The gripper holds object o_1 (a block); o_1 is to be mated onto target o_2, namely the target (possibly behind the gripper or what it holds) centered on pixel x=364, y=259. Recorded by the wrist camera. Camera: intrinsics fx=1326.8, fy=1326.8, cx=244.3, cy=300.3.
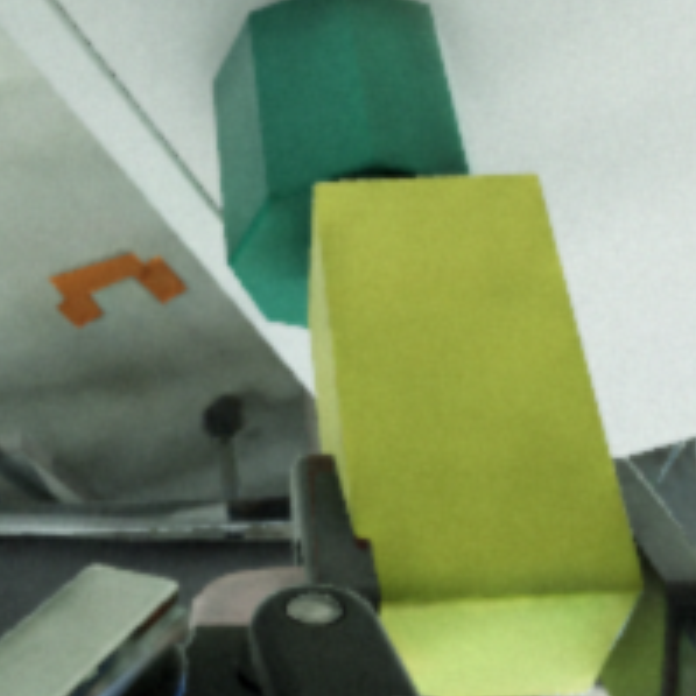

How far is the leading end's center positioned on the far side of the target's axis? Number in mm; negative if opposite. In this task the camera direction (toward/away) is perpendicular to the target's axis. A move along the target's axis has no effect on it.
-5.7

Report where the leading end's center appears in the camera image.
(415, 247)

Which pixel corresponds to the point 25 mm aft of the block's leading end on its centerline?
(441, 396)

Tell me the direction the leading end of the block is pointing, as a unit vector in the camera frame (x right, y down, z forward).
[-0.05, -0.79, 0.61]

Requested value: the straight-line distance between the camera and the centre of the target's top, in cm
19.5 cm

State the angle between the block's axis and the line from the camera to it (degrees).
51.0

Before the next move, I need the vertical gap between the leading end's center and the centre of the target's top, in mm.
4.1

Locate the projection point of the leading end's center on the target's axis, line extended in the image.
(367, 281)

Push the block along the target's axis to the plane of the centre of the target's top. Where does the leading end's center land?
(411, 225)
